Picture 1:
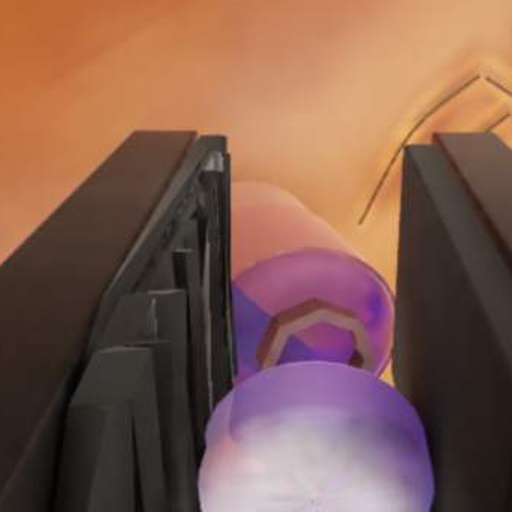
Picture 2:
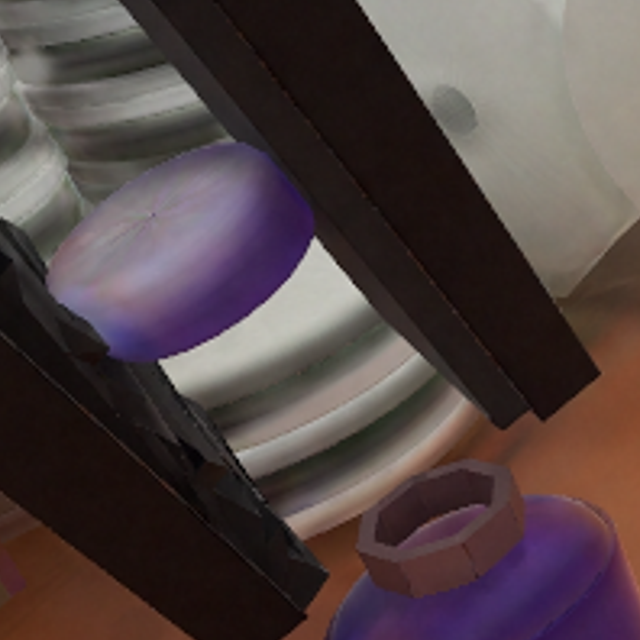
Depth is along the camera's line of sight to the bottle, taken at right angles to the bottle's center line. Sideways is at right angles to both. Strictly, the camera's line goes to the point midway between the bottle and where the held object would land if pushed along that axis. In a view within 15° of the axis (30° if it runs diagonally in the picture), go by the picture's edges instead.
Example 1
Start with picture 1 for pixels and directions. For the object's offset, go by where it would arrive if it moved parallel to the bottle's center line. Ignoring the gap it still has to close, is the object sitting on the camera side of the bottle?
Yes
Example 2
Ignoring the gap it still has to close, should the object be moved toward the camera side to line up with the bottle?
No
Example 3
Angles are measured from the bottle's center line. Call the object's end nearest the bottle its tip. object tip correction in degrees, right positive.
-15
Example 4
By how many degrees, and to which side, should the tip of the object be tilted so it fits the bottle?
15° to the left
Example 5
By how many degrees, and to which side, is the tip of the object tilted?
15° to the right
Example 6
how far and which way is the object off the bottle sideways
3.8 mm left
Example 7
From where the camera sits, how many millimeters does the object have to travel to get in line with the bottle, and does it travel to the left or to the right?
3.8 mm, to the right
